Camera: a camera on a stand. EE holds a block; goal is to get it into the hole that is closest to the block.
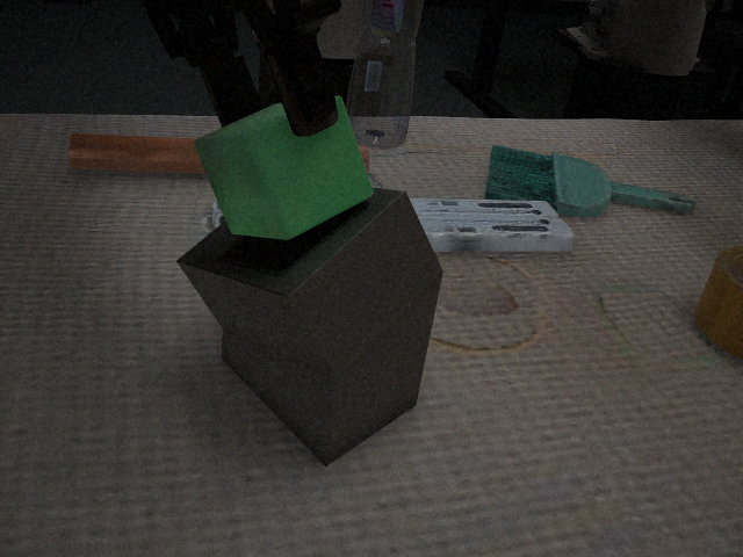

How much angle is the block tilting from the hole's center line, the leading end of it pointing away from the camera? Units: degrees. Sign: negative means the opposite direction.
-8
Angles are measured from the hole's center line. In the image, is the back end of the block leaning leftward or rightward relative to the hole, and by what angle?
Rightward, 9°
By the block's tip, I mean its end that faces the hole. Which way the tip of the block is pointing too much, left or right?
It points too much to the left.
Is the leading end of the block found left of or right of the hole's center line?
Right
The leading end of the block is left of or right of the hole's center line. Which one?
Right
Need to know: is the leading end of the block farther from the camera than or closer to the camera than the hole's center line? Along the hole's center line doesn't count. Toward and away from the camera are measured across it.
Closer
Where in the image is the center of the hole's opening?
(290, 232)
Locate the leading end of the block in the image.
(301, 215)
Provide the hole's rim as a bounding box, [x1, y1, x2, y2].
[222, 195, 361, 274]
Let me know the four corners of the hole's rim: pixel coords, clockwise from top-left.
(222, 256), (295, 195), (361, 205), (284, 274)
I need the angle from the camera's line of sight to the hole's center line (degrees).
65
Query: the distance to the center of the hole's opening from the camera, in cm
39.5 cm
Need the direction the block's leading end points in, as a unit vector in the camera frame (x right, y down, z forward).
[0.30, 0.88, 0.37]
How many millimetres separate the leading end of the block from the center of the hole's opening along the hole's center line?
7 mm
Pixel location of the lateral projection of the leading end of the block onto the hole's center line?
(284, 221)
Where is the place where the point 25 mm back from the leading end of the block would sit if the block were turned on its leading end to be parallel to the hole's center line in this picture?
(277, 172)
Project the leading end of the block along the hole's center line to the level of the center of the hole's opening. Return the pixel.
(307, 226)
